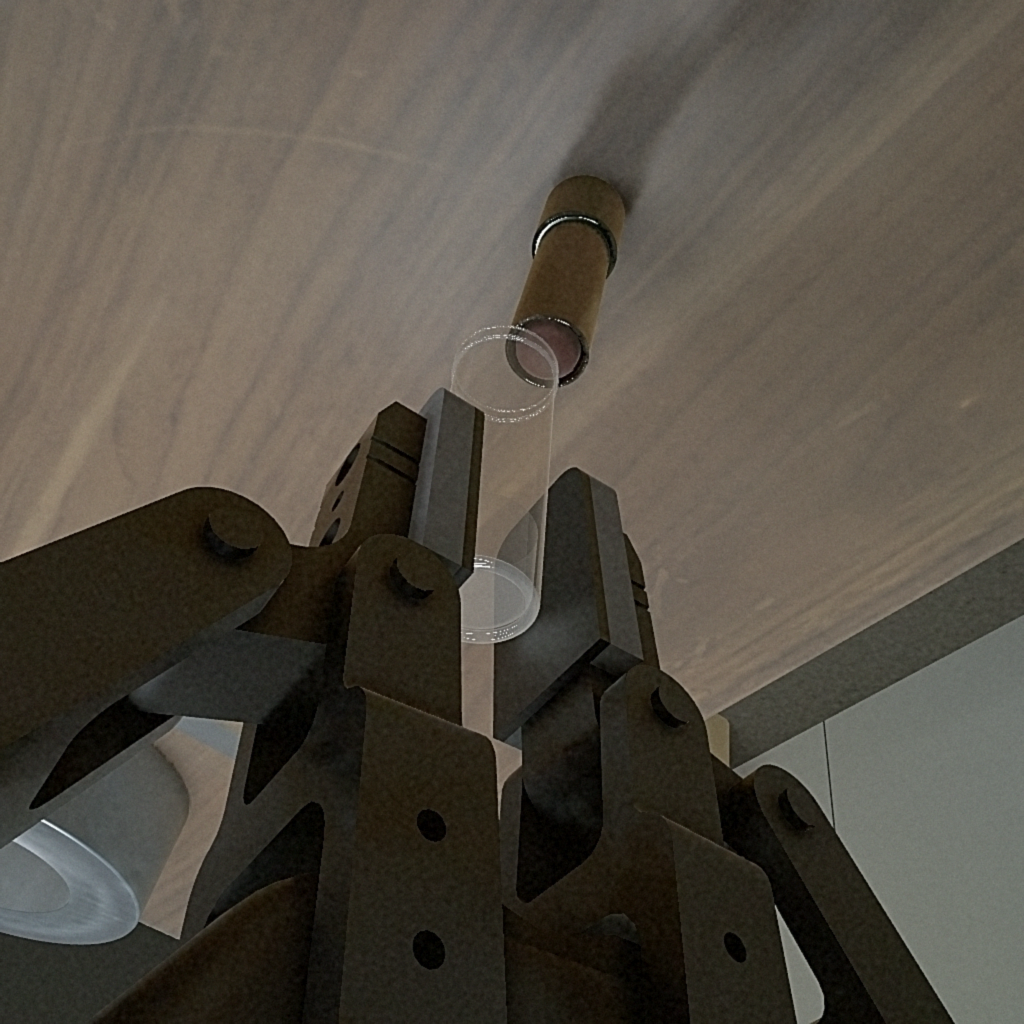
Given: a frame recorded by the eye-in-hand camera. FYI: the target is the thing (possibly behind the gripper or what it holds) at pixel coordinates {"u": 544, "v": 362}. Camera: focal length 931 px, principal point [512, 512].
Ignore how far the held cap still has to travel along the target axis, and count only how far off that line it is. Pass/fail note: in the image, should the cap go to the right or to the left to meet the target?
To the right

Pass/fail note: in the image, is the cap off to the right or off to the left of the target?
Off to the left

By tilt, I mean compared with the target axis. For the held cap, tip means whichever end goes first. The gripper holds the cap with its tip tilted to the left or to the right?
The tip is tilted to the left.

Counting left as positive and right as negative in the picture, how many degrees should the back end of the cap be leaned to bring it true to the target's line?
6°
